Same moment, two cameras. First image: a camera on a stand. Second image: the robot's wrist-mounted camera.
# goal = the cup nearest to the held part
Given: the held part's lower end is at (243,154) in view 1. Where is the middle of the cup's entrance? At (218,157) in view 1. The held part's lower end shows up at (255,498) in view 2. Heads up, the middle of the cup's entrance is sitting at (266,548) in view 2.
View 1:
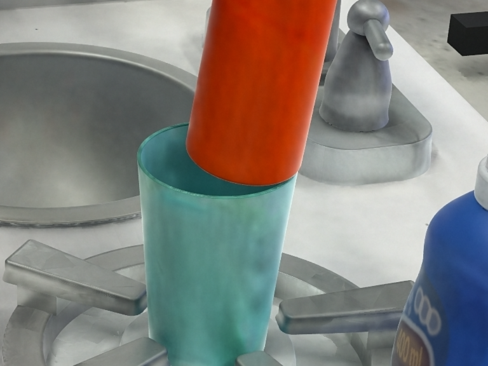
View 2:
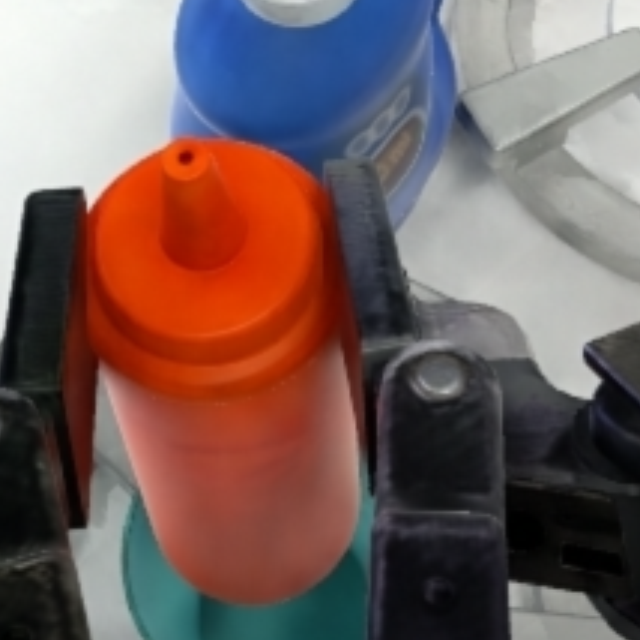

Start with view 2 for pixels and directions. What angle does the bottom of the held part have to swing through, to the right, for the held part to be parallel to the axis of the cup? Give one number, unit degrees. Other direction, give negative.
0
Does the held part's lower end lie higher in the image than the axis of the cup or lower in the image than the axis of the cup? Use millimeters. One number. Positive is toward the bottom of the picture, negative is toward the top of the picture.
-7.5
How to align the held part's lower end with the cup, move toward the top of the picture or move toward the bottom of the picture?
down
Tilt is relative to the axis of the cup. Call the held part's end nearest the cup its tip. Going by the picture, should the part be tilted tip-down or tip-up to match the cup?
tip-up
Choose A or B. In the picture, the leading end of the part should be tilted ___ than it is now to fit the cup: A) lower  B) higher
B
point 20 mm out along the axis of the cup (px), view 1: (222,97)
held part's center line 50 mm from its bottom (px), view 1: (273,5)
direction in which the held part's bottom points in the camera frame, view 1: [-0.17, 0.83, 0.53]
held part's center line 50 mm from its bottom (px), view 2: (231,376)
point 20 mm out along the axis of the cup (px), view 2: (258,524)
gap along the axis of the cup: 2.8 mm
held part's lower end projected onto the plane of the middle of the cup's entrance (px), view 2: (256,501)
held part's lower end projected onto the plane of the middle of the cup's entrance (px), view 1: (242,163)
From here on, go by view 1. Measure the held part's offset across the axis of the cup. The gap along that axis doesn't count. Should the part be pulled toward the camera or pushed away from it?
pushed
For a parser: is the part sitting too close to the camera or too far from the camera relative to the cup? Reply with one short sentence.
It is too close to the camera.
